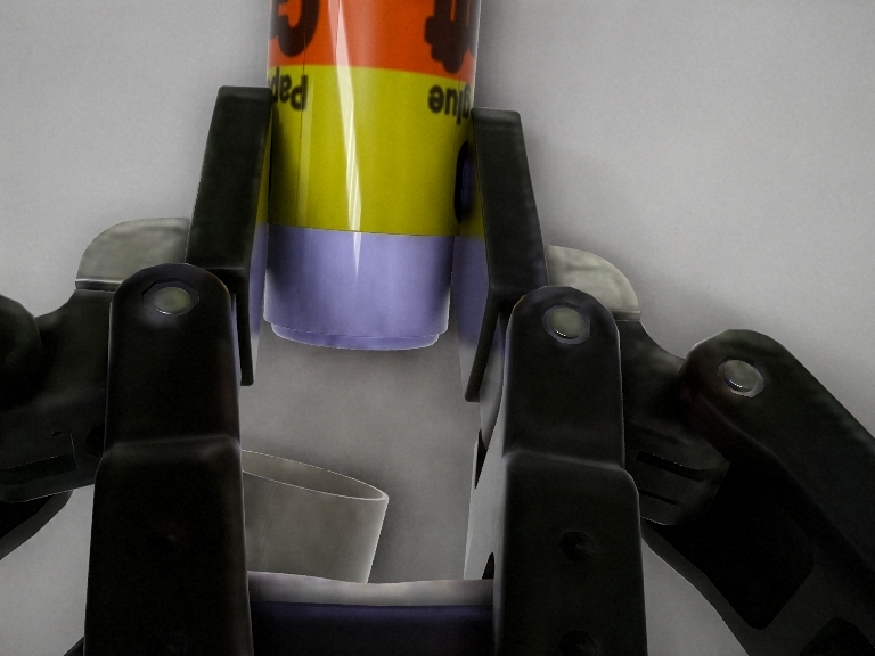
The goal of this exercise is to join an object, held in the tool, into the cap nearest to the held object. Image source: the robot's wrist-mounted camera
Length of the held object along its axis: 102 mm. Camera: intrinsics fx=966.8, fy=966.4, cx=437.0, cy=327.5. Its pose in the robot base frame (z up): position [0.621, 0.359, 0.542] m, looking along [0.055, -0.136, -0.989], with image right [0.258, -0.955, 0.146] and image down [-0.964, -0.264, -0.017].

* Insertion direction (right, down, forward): [-0.26, 0.96, -0.06]
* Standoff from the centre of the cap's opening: 21.6 mm
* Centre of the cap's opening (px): (294, 472)
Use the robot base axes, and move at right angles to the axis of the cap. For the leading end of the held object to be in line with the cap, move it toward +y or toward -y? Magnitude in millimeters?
3.3 mm +y
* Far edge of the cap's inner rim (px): (297, 462)
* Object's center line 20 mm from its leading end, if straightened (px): (391, 206)
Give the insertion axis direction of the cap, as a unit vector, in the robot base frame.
[-1.00, 0.00, 0.00]
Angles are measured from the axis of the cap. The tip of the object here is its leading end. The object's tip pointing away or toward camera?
away
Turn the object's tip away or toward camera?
toward
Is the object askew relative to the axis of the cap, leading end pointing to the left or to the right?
Right
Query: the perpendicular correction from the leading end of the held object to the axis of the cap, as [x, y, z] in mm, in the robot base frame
[0.0, 3.3, -1.7]
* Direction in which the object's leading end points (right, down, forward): [-0.07, 0.99, 0.14]
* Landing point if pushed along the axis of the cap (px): (316, 479)
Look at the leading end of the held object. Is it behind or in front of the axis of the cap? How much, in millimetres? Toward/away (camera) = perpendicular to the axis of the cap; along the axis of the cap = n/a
1.5 mm in front
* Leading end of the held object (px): (355, 336)
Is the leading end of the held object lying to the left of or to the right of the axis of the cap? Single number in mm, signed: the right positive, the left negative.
+3.4
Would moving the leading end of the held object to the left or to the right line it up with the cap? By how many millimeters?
3.4 mm left
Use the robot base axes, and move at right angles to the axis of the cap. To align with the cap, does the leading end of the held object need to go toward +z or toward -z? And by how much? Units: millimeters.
1.7 mm -z
